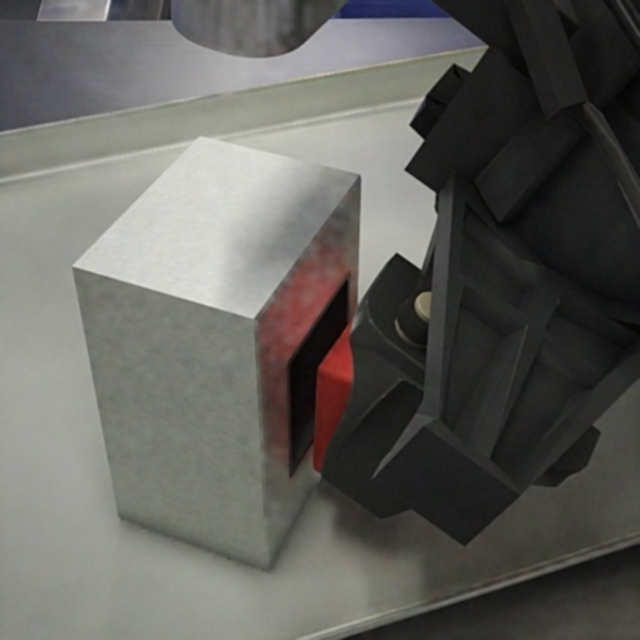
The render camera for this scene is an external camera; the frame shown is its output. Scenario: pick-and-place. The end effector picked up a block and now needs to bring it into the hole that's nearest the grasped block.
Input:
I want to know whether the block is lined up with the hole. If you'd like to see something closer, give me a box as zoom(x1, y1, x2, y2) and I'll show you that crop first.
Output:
zoom(150, 170, 490, 510)
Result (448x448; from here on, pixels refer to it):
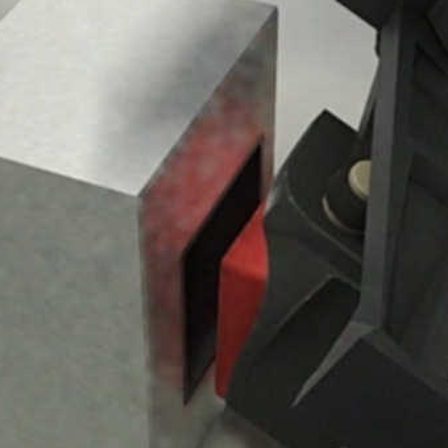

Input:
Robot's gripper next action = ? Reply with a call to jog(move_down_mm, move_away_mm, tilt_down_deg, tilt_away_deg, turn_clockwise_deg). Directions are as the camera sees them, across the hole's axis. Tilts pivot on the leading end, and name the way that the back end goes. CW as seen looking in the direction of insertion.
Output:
jog(0.1, -10.7, -2, 0, -2)

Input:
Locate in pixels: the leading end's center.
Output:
(251, 277)

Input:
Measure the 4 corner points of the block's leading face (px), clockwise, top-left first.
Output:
(291, 157), (279, 291), (211, 397), (217, 260)

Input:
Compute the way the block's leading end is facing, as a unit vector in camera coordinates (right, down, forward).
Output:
[-0.91, -0.29, 0.30]

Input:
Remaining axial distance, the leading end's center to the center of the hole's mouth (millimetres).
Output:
2.8 mm

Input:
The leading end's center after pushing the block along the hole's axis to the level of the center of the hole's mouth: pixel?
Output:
(238, 273)

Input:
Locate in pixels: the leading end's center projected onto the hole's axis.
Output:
(237, 273)
